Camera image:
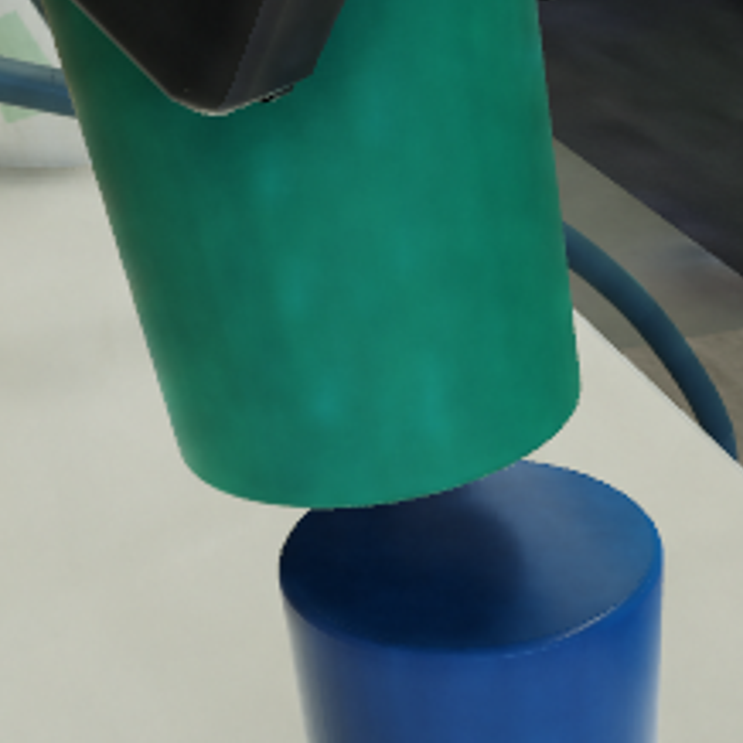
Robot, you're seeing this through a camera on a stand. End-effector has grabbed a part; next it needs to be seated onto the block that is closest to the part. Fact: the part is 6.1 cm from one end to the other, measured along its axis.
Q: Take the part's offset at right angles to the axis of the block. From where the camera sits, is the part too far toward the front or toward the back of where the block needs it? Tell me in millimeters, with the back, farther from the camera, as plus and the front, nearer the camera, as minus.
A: +2.9 mm
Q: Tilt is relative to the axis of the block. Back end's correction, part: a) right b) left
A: a
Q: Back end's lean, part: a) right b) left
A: b
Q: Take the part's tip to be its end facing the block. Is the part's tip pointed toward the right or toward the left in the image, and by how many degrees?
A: Toward the right, 5.6°
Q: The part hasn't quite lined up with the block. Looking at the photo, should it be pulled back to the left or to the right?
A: It should be pulled back to the right.
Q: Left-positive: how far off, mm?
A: 5.8 mm
